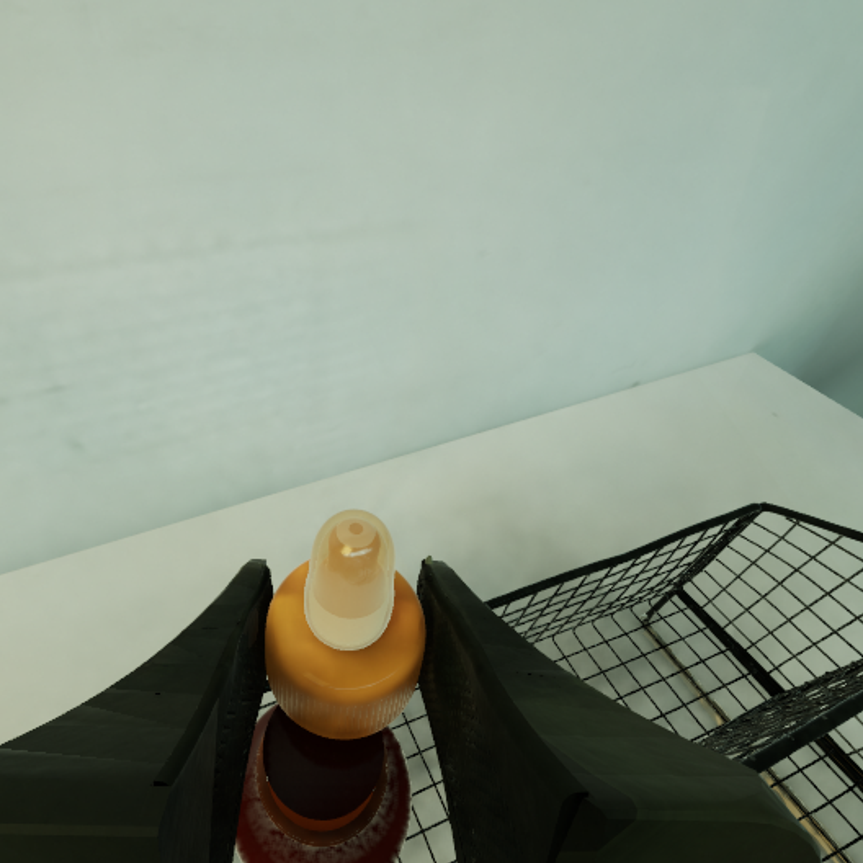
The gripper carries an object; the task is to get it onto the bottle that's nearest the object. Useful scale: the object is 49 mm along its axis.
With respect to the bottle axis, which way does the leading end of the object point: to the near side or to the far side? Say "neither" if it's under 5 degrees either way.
neither
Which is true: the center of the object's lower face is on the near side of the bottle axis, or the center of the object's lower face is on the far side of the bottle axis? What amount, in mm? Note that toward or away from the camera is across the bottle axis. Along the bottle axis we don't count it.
15.7 mm to the far side
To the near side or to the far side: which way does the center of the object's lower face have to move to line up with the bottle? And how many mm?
15.7 mm to the near side
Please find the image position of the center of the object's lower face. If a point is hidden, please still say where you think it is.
(342, 655)
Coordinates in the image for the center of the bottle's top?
(323, 745)
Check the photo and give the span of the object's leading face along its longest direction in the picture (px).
155
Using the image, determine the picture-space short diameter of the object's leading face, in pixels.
151
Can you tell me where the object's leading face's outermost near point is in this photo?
(338, 740)
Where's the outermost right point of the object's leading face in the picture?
(418, 660)
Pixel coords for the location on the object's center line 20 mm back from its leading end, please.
(345, 611)
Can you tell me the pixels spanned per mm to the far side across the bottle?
5.6
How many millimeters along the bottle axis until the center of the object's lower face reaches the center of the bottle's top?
Hard to tell from nearly end-on: probably 4 to 17 mm. A look from the side would settle it.
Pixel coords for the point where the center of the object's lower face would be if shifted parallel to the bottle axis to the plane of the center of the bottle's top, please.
(341, 666)
